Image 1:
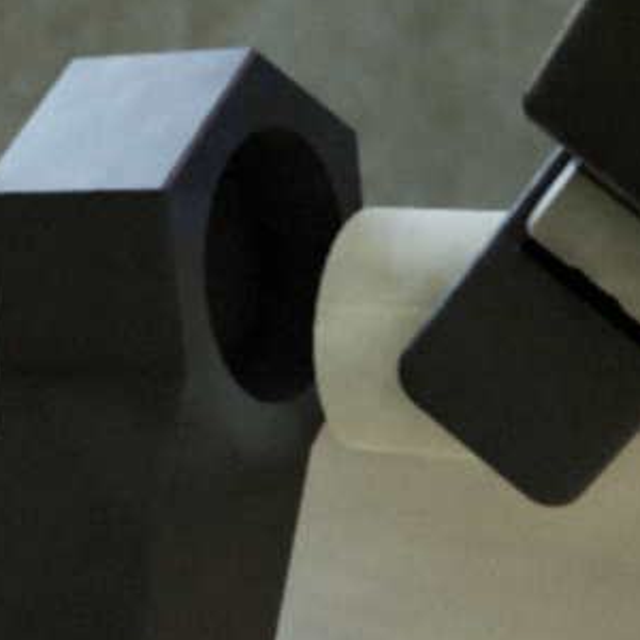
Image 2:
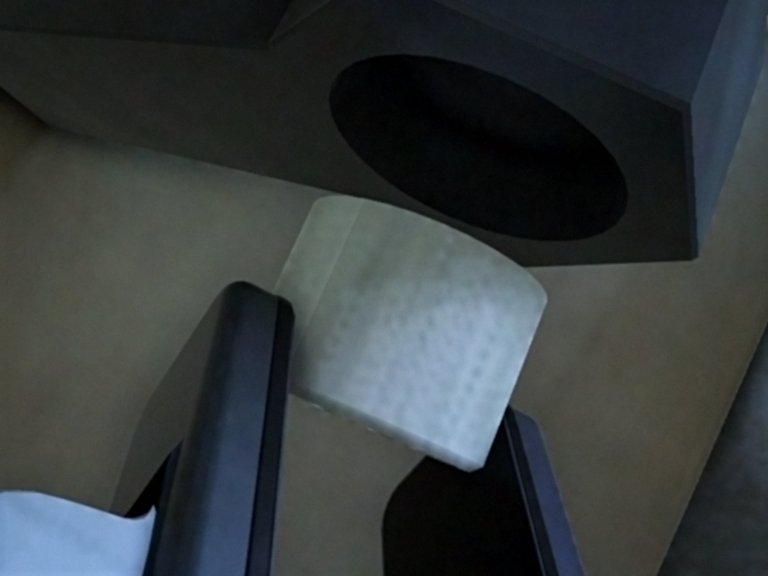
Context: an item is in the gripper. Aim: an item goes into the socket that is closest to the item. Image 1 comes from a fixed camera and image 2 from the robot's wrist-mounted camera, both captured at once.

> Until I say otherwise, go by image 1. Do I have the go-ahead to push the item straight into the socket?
Not yet. Tilt the item's rear end 2.6° up in the image and 3.8° closer to the camera, pivoting on its leading end. Move the item 7 mm up in the image and 6 mm closer to the camera. Then slide it straight in.
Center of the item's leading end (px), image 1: (367, 328)
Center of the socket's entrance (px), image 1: (277, 265)
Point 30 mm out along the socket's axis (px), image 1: (540, 265)
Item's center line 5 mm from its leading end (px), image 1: (410, 331)
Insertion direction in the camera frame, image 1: [-0.80, -0.01, 0.60]
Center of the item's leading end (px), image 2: (427, 257)
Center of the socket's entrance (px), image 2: (471, 161)
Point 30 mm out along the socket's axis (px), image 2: (339, 456)
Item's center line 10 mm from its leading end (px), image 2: (389, 345)
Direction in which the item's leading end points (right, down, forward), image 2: [0.39, -0.90, 0.19]
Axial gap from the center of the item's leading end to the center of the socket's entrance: 7 mm
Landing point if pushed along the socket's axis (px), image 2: (454, 196)
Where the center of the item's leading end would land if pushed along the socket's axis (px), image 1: (306, 327)
